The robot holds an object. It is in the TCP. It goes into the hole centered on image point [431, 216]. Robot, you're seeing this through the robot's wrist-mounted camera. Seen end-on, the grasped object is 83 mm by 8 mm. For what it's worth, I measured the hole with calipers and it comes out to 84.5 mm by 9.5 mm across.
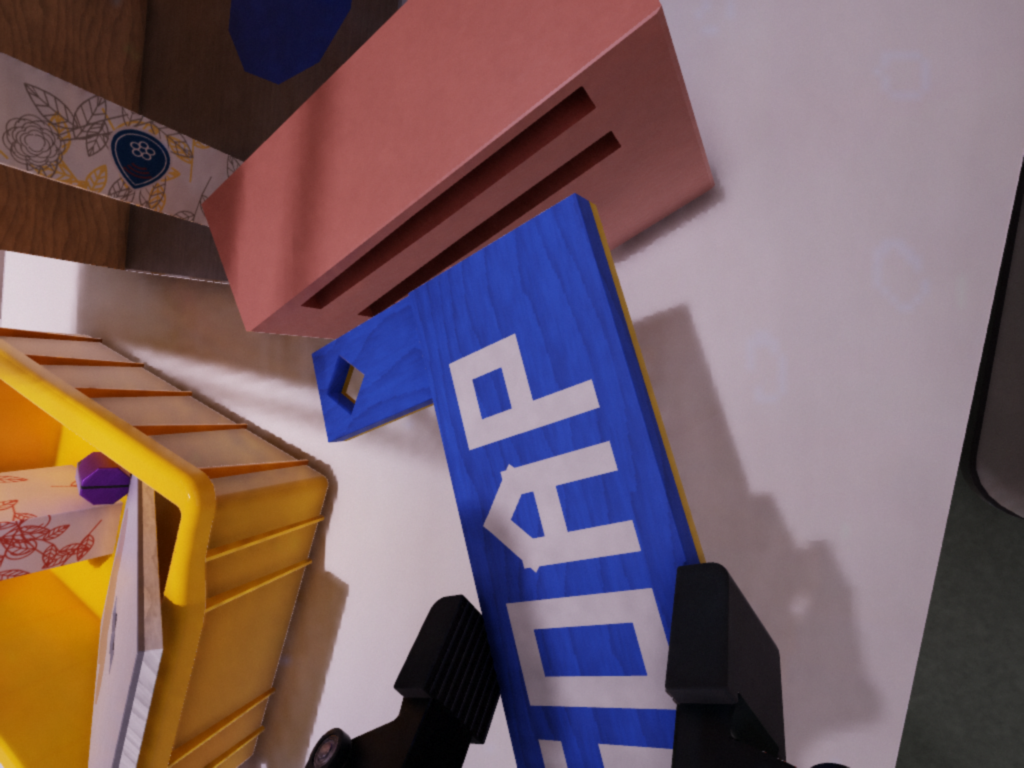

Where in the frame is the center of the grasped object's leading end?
[427, 291]

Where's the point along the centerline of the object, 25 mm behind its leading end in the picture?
[453, 398]

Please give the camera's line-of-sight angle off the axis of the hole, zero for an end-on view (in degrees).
60

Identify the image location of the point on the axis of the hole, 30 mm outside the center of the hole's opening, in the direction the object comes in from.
[482, 330]

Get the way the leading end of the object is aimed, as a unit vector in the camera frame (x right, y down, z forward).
[-0.25, -0.95, 0.18]

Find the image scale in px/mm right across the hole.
4.3

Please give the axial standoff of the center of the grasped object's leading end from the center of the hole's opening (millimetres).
16.9

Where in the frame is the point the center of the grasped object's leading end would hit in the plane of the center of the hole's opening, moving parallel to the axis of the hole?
[400, 227]

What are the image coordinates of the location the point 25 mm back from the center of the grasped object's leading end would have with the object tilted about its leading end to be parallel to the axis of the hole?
[471, 391]

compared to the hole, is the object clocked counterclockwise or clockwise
counterclockwise

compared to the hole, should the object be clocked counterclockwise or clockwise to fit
clockwise

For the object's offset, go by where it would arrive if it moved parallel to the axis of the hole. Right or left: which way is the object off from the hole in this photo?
It's off to the left.

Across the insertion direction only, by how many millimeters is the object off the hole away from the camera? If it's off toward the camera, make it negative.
-1.0 mm

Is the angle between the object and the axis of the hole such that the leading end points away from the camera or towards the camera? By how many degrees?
0°

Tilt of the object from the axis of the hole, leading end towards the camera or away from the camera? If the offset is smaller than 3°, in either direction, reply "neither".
neither
